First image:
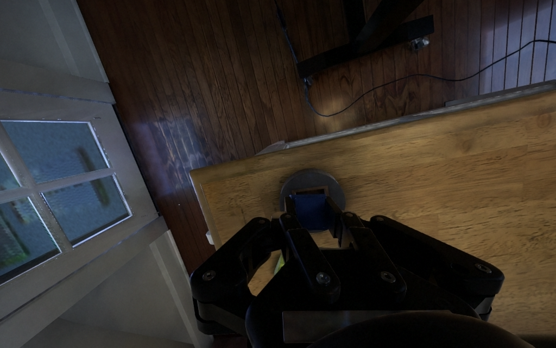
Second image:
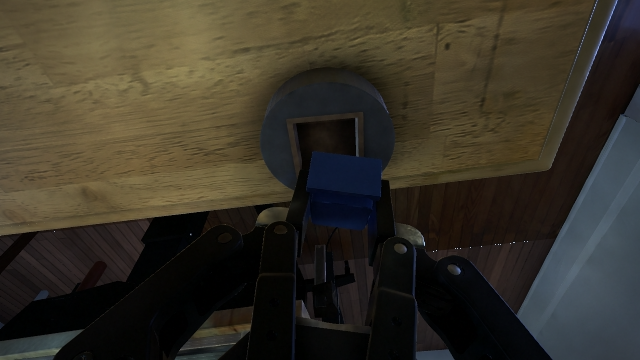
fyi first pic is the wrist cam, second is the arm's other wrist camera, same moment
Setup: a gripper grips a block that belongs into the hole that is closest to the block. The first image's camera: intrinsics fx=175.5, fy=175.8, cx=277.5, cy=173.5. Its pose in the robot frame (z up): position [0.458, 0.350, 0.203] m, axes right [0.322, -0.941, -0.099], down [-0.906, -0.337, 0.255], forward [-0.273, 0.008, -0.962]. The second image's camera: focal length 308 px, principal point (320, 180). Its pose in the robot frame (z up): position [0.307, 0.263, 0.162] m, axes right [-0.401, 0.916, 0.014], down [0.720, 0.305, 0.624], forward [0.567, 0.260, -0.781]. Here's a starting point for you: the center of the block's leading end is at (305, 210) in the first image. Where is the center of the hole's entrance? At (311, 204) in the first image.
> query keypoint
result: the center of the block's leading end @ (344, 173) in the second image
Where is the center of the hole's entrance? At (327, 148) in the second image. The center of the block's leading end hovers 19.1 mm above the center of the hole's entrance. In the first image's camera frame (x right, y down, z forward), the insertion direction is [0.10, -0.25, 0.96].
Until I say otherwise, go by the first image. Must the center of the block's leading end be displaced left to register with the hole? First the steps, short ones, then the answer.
Leading end at (305, 210), hole at (311, 204)
Gap along the axis ≈ 19.1 mm
Pushed straight in, it lands at (304, 202)
Its miss has a component of 6.8 px left
Scale that way ≈ 0.91 px/mm
Offset = 6.8 / 0.91 = 7.5 mm
Final answer: no
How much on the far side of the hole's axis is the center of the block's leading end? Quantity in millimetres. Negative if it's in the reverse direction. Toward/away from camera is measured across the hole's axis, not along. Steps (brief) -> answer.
The first image: leading end at (305, 210), hole at (311, 204)
The second image: leading end at (344, 173), hole at (327, 148)
Let g be the gap along the axis, d the offset away from the first image's camera, and s the offset to the right in the first image
s ≈ -7.4 mm
In the first image it looks 4.7 mm out along the axis: 0.42 g + 0.91 d + 0.04 s = 4.7
In the second image it looks 12.9 mm out along the axis: 0.54 g - 0.84 d + 0.03 s = 12.9
Solving: g = 19.1 mm, d = -3.3 mm
Final answer: -3.3
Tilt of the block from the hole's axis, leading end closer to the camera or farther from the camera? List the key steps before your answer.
Leading end at (305, 210)
20 mm back along its center line: (309, 212)
If it were straight, that would be at (306, 220)
The difference has a component of 7.0 px closer to the camera
At about 1.02 px/mm, that's 7.0 / 1.02 = 6.9 mm
Its tail end leans asin(6.9 / 20) = 20° that way, so its leading end points farther from the camera
Final answer: farther
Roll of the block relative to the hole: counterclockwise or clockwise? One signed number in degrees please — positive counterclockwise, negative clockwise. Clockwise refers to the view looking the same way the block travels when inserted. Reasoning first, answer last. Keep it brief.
Across its leading end, its midline runs from (304, 194) to (306, 226)
Matched to the hole, that would run from (302, 194) to (308, 226)
So it's rolled about 8° clockwise
Final answer: -8
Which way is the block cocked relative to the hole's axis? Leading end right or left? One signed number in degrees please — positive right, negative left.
-10
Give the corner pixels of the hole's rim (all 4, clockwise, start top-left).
(294, 192), (325, 188), (328, 216), (299, 219)
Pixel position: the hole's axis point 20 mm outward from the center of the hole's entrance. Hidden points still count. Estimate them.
(313, 212)
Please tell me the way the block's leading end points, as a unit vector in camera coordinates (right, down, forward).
[-0.02, 0.12, 0.99]
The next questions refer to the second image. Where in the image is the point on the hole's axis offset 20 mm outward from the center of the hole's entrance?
(328, 170)
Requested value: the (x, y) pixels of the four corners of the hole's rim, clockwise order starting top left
(292, 123), (357, 117), (358, 170), (301, 174)
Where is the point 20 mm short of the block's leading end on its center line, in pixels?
(340, 209)
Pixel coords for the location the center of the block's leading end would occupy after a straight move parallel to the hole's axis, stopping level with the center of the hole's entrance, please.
(341, 151)
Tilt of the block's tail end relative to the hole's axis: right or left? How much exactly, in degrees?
left, 11°
